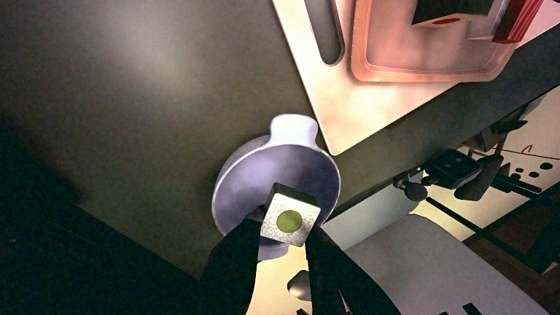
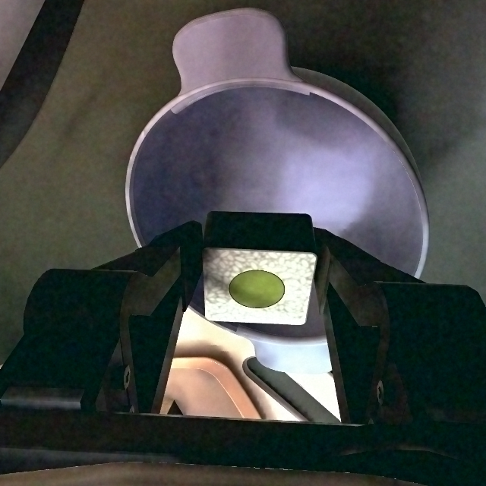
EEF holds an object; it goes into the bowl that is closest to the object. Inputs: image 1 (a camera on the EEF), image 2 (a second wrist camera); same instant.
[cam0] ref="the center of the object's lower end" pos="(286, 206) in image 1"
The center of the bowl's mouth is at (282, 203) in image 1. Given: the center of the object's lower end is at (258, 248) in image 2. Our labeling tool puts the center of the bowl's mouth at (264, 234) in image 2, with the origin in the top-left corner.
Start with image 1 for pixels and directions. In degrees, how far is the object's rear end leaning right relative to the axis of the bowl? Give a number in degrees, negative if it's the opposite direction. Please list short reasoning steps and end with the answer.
Leading end at (286, 206)
20 mm back along its center line: (289, 220)
If it were straight, that would be at (294, 224)
The difference has a component of 3.1 px left
At about 1.33 px/mm, that's 3.1 / 1.33 = 2.3 mm
Its rear end leans asin(2.3 / 20) = 7° that way, so its leading end points right
So: -7
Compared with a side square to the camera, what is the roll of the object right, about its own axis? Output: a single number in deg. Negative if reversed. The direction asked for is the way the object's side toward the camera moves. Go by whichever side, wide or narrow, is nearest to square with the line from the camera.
33
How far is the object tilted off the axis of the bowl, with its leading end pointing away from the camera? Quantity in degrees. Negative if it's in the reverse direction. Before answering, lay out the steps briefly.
If it were straight, the object would be seen about 46° from end-on
It's seen about 31° from end-on
Its rear end leans 46 - 31 = 15° toward the camera, so its leading end points away from the camera
So: 15
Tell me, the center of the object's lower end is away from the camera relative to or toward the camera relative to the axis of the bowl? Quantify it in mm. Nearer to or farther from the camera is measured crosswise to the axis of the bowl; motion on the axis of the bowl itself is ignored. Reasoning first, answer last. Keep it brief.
Image 1: leading end at (286, 206), bowl at (282, 203)
Image 2: leading end at (258, 248), bowl at (264, 234)
Let g be the gap along the axis, d the offset away from image 1's camera, and s the offset to the right in image 1
s ≈ 2.2 mm
In image 1 it looks 3.6 mm out along the axis: 0.7 g + 0.72 d - 0.01 s = 3.6
In image 2 it looks 6.0 mm out along the axis: 0.59 g - 0.41 d + 0.7 s = 6.0
Solving: g = 6.6 mm, d = -1.4 mm
So: toward, 1.4 mm
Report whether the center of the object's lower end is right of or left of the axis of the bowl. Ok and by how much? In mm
right, 2.2 mm
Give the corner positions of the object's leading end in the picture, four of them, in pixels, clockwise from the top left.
(274, 180), (314, 195), (297, 230), (258, 218)
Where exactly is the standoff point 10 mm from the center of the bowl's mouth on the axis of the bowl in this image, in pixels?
(285, 211)
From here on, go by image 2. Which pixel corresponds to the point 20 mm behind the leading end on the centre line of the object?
(257, 287)
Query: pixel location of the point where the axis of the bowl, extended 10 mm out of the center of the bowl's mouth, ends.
(257, 248)
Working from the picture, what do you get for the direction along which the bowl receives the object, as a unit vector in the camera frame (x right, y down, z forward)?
[0.29, -0.54, 0.79]
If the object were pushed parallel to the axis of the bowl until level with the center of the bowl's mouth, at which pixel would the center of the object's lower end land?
(262, 239)
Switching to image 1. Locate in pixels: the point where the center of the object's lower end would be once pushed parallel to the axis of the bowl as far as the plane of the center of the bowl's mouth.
(283, 201)
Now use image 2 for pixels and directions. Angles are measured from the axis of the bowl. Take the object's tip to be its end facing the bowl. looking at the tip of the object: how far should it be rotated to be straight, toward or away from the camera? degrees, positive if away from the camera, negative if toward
+2°
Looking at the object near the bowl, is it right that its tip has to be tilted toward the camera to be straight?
No
